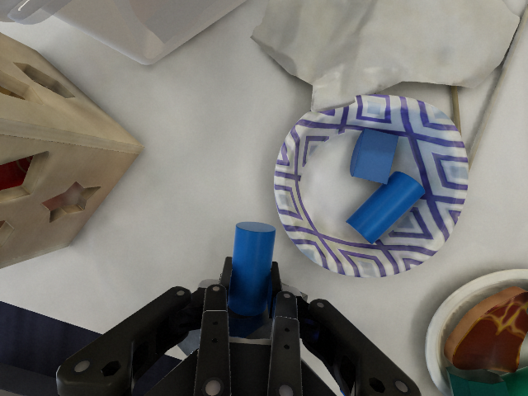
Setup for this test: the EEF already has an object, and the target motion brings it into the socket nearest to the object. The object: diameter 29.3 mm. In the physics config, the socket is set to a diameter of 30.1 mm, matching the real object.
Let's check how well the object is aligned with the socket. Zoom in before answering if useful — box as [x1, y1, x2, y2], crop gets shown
[170, 220, 310, 360]
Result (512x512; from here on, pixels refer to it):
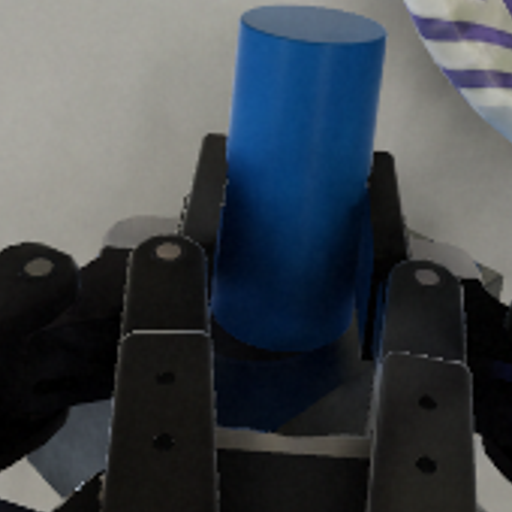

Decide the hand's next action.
Move the object 6 mm left. Then push it straight in.
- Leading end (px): x=282, y=307
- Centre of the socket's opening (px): x=254, y=313
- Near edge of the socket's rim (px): x=247, y=361
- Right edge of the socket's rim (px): x=326, y=321
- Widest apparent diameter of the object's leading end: 143 px
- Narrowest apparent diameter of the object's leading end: 84 px
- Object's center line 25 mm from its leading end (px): x=295, y=191
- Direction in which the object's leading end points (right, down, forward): [-0.11, 0.99, 0.12]
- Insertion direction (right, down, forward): [-0.12, 0.99, 0.12]
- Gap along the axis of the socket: 2 mm
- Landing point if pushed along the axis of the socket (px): x=281, y=317
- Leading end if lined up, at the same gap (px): x=255, y=303
